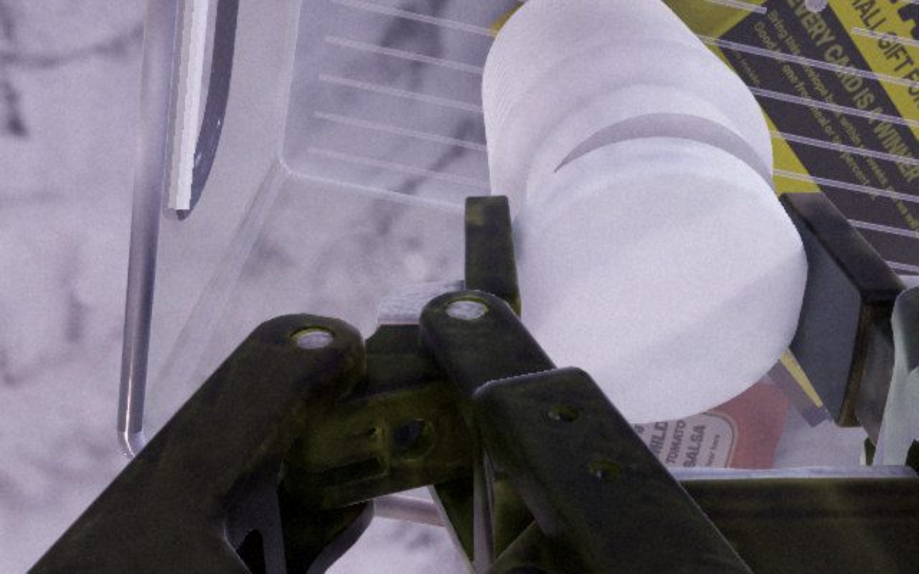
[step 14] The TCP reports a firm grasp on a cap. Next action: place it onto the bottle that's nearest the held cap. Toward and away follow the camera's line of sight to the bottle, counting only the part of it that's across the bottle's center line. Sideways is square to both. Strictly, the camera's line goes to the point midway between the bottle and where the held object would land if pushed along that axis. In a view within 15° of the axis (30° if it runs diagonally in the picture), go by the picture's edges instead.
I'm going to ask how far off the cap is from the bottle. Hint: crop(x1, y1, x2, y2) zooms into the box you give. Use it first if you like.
crop(379, 0, 919, 540)
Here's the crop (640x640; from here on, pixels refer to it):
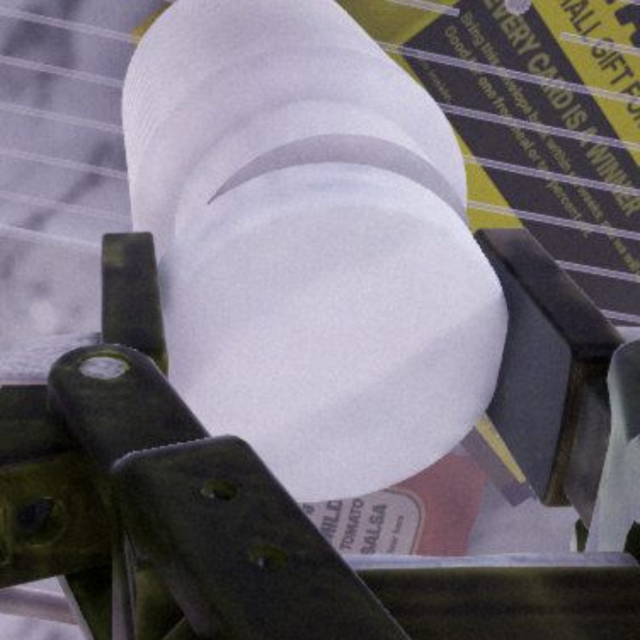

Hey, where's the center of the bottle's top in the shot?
[328, 274]

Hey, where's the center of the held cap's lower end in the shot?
[313, 319]

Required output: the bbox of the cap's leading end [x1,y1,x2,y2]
[143, 162, 486, 454]

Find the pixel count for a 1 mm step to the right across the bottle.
7.3

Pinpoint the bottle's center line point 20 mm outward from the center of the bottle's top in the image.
[357, 337]

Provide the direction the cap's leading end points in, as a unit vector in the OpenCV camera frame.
[-0.01, -0.53, 0.85]

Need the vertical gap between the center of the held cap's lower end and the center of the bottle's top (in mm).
6 mm

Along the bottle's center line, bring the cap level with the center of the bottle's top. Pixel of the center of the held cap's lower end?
[305, 299]

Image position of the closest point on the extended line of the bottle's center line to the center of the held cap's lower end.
[336, 293]

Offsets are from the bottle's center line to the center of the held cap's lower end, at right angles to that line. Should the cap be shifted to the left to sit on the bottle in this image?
No

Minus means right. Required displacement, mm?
-4 mm

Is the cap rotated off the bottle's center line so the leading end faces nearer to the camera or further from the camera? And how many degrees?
nearer, 4.9°

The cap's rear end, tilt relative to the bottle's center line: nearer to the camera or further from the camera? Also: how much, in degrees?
further, 4.9°

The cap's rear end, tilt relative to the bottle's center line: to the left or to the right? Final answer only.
left

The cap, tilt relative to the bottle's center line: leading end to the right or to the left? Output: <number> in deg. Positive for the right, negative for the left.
2.2

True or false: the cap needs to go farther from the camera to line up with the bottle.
False

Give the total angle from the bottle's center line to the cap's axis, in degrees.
5.4°
